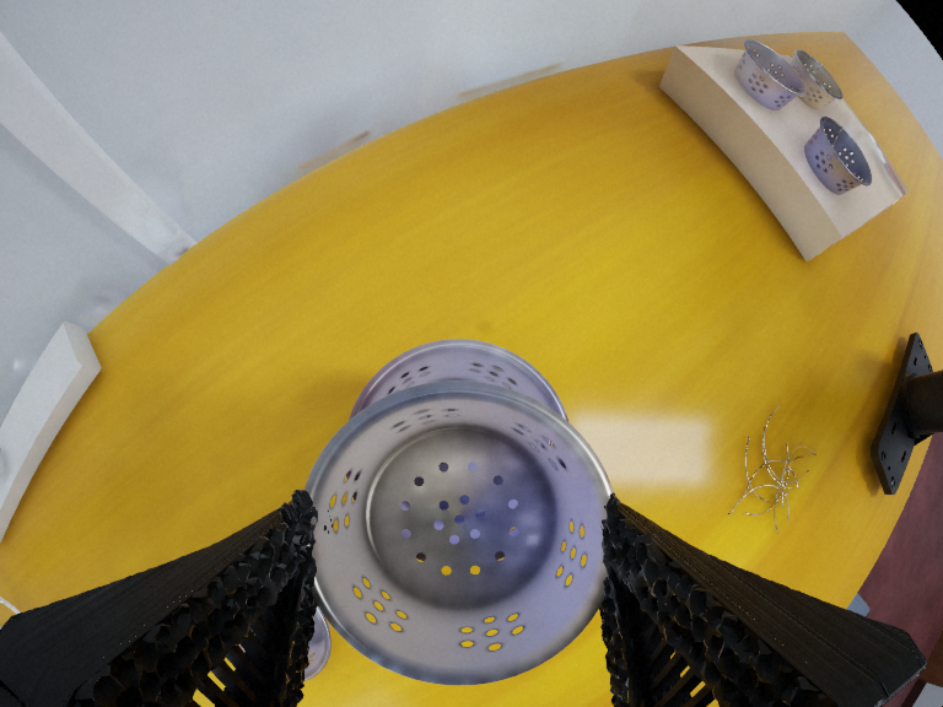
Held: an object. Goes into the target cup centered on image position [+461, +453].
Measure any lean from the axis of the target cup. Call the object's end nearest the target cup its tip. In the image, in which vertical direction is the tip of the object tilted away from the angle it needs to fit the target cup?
Down
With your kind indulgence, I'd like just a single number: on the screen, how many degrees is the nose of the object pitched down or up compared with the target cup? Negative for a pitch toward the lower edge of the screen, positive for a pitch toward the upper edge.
-2°
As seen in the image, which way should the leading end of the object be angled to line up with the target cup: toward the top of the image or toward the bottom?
top
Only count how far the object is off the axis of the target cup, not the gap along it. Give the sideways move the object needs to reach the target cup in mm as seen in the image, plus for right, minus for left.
+0.7 mm
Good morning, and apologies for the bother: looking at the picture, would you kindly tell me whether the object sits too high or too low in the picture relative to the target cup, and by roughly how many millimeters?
Too low, by 20.5 mm
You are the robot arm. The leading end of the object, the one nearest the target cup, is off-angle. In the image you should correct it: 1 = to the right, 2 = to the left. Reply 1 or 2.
2
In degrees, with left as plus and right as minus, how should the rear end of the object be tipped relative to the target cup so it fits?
-4°
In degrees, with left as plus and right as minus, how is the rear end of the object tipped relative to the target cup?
+4°
